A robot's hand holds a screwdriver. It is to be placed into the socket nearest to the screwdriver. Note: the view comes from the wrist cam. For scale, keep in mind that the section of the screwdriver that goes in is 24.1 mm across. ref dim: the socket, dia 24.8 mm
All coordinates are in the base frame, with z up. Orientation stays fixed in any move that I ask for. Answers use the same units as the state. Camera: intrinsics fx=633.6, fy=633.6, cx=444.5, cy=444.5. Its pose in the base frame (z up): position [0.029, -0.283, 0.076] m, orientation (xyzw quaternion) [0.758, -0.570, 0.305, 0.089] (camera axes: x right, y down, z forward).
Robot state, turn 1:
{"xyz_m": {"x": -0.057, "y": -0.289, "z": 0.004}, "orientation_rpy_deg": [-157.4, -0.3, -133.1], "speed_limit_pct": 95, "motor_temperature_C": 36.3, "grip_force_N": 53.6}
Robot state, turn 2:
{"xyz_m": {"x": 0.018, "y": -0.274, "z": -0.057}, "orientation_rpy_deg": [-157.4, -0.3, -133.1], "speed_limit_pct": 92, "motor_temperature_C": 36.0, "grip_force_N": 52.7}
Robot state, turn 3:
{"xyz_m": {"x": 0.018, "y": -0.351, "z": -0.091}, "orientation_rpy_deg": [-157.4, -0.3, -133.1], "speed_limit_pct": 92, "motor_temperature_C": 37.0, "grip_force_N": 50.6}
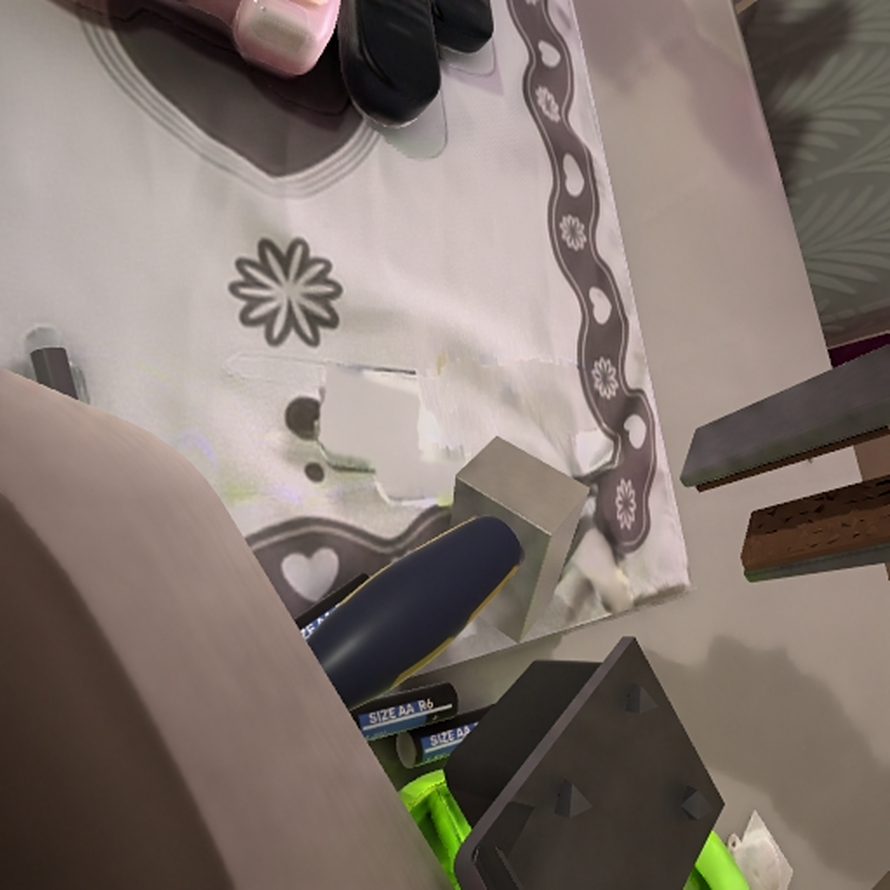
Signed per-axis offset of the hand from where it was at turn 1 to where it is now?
{"x": 0.075, "y": -0.062, "z": -0.095}

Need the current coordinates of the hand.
{"x": 0.018, "y": -0.351, "z": -0.091}

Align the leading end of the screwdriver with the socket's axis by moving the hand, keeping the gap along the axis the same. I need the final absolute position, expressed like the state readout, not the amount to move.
{"x": 0.014, "y": -0.356, "z": -0.108}
